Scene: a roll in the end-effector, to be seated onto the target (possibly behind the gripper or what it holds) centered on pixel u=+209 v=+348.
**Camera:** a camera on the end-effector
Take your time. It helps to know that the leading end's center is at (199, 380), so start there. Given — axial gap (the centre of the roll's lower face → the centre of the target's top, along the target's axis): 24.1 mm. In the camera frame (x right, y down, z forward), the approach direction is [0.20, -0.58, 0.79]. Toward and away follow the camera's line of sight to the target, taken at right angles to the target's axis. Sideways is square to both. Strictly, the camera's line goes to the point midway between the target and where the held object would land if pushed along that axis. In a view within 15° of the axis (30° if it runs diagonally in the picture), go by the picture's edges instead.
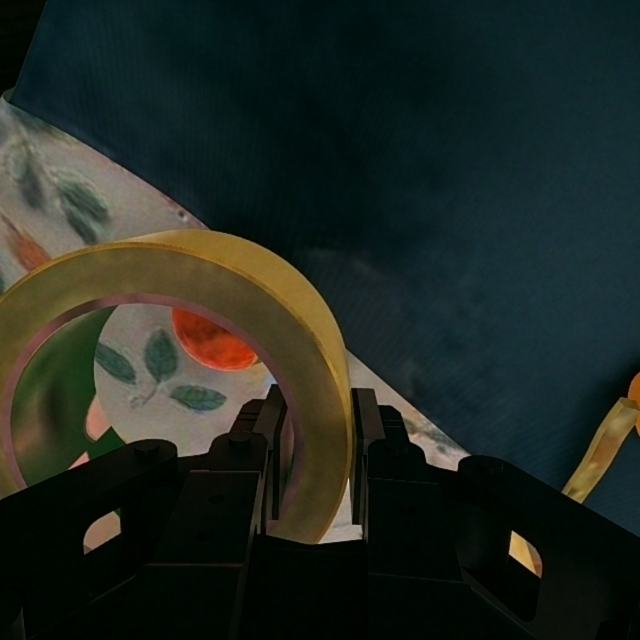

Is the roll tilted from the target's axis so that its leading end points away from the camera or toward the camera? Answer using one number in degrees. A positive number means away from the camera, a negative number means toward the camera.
24.4
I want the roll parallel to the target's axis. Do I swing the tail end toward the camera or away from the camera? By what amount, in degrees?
away, 24.4 deg
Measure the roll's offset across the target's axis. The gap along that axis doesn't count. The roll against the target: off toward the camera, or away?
toward the camera
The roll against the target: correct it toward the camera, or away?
away
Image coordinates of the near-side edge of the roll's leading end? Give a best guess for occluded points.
(278, 255)
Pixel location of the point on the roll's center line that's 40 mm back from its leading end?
(161, 431)
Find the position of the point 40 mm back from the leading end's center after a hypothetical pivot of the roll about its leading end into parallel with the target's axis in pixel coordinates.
(145, 474)
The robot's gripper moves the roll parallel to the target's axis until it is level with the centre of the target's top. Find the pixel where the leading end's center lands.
(223, 338)
